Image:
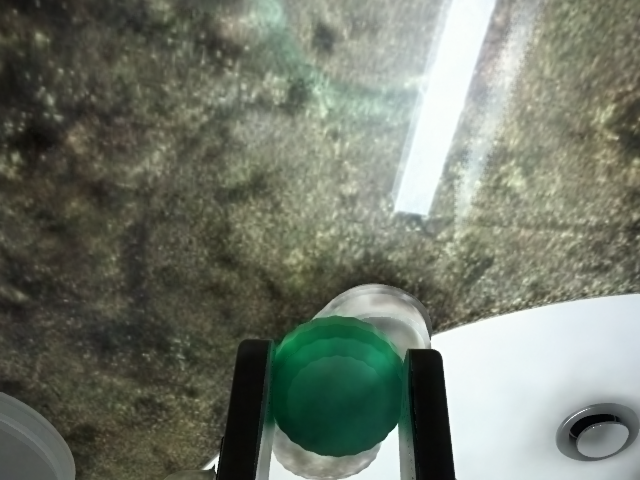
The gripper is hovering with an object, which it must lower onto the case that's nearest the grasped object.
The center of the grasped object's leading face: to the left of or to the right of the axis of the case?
Left
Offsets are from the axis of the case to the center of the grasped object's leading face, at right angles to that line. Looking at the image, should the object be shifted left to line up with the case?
No
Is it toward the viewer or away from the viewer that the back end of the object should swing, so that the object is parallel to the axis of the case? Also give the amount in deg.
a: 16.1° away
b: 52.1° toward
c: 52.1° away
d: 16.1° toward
a
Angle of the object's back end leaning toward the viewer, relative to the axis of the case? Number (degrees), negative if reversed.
16.1
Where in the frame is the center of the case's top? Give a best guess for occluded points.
(376, 356)
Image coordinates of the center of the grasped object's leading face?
(336, 379)
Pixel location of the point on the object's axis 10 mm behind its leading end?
(337, 401)
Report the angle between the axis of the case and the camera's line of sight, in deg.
42.3°
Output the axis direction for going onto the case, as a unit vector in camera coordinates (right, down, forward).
[-0.01, -0.50, 0.87]
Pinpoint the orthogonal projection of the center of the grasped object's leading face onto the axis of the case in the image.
(379, 377)
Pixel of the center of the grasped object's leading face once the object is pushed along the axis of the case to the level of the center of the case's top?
(335, 357)
